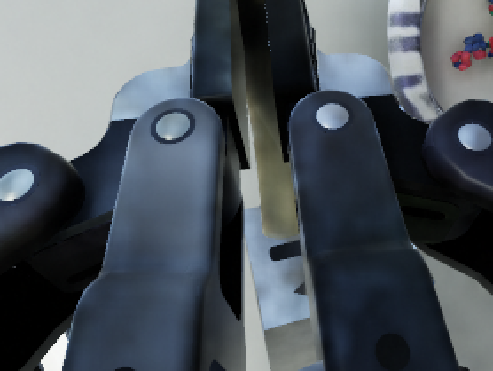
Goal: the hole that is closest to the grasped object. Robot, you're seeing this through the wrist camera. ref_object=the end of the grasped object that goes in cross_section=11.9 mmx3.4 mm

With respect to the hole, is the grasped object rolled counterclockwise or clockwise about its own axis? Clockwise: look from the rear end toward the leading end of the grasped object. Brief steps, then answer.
Across its leading end, its midline runs from [267, 238] to [299, 235]
Matched to the hole, that would run from [267, 240] to [298, 233]
So it's rolled about 11° clockwise
=> clockwise
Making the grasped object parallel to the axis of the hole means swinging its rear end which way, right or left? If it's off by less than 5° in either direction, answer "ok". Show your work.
Leading end at [283, 237]
50 mm back along its center line: [270, 95]
If it were straight, that would be at [273, 113]
The difference has a component of 2.7 px left
At about 4.15 px/mm, that's 2.7 / 4.15 = 0.7 mm
Its rear end leans asin(0.7 / 50) = 1° that way, so its leading end points right
=> ok
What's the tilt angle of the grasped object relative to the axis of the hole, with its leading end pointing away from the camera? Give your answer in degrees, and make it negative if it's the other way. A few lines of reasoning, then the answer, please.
If it were straight, the grasped object would be seen about 35° from end-on
It's seen about 44° from end-on
Its rear end leans 44 - 35 = 9° away from the camera, so its leading end points toward the camera
=> -9
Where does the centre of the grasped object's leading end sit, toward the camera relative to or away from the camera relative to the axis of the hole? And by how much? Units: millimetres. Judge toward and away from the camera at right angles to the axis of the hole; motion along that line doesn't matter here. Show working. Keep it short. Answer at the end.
Leading end at [283, 237], hole at [290, 249]
Gap along the axis ≈ 11.8 mm
Pushed straight in, it lands at [284, 257]
Its miss has a component of 7.4 px toward the camera
Scale that way ≈ 2.63 px/mm
Offset = 7.4 / 2.63 = 2.8 mm
=> 2.8 mm toward
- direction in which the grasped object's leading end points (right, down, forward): [0.02, 0.84, 0.55]
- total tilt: 9°
